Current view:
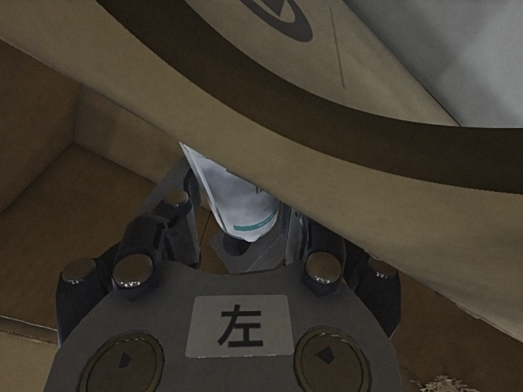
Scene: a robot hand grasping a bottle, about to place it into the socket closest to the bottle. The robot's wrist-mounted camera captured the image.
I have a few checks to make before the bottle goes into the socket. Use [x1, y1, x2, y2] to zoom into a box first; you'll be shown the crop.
[120, 110, 340, 330]
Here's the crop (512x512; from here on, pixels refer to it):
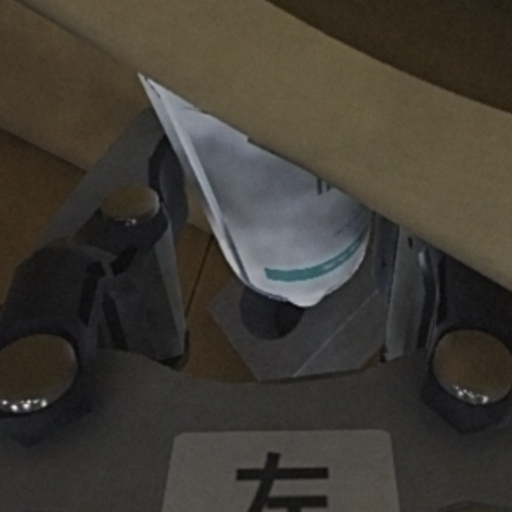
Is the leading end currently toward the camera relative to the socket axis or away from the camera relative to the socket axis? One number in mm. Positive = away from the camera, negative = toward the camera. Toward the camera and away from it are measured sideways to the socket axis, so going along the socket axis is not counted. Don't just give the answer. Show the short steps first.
Leading end at (304, 286), socket at (272, 302)
Gap along the axis ≈ 6.3 mm
Pushed straight in, it lands at (312, 290)
Its miss has a component of 31.8 px toward the camera
Scale that way ≈ 2.45 px/mm
Offset = 31.8 / 2.45 = 13.0 mm
So: -13.0
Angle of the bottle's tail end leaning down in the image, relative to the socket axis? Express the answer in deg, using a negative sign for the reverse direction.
-13
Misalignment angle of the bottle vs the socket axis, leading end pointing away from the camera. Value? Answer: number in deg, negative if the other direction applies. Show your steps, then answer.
Leading end at (304, 286)
50 mm back along its center line: (296, 230)
If it were straight, that would be at (227, 247)
The difference has a component of 47.3 px toward the camera
At about 3.07 px/mm, that's 47.3 / 3.07 = 15.4 mm
Its tail end leans asin(15.4 / 50) = 18° that way, so its leading end points away from the camera
So: 18
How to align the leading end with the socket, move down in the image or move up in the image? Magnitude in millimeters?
Down, 9.7 mm
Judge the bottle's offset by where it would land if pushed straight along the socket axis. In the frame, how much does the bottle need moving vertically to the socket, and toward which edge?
9.7 mm, toward the bottom edge
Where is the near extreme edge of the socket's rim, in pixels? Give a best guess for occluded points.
(302, 316)
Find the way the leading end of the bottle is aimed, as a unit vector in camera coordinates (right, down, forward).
[0.01, 0.43, 0.90]
